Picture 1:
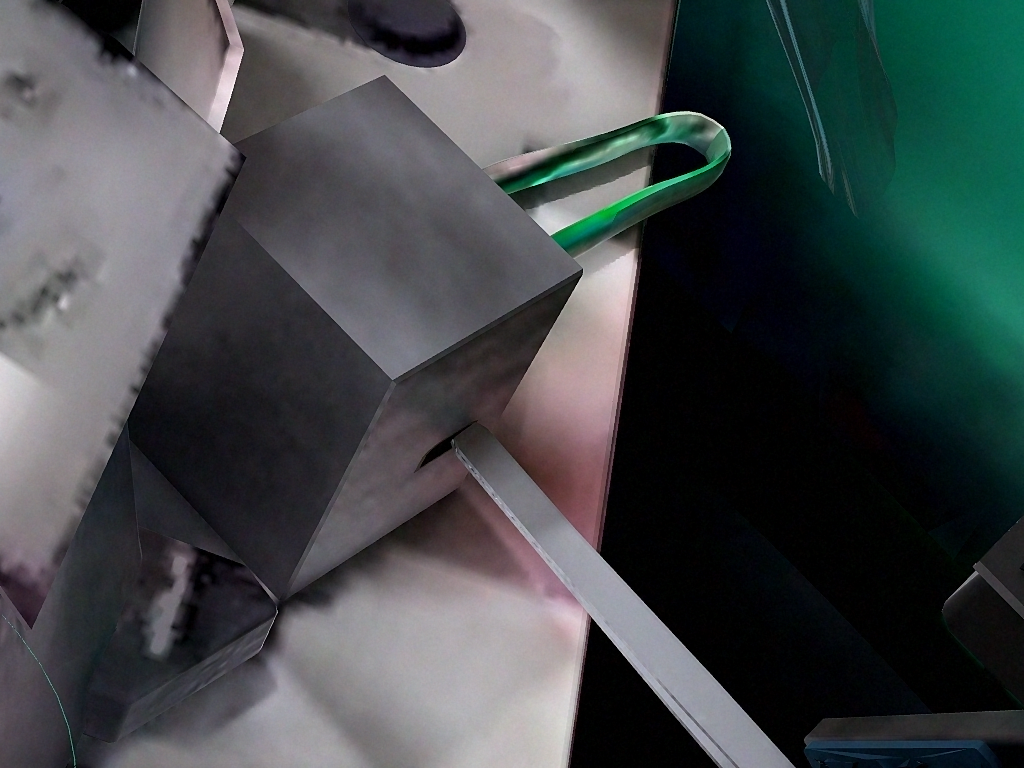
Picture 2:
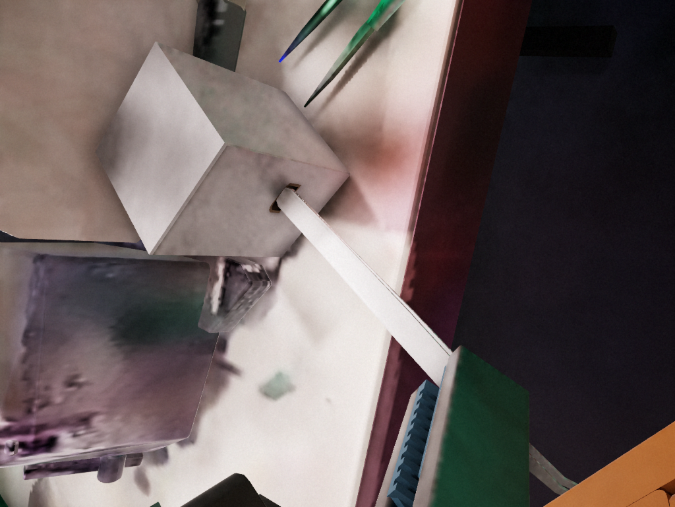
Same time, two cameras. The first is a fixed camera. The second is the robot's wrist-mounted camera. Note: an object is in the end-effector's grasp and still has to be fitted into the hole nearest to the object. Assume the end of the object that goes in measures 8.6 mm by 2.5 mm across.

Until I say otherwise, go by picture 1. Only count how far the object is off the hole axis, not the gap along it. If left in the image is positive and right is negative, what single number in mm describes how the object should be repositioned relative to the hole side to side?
+3.7 mm
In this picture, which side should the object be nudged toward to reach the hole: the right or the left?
It should be nudged toward the left.
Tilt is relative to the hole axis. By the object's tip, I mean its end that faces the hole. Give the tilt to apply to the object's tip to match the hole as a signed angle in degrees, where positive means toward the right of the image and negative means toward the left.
-3°
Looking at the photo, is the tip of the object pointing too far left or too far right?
It's pointing too far right.
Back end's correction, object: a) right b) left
a
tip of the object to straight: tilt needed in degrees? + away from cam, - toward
+9°
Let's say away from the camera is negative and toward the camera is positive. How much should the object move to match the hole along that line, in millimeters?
-0.9 mm
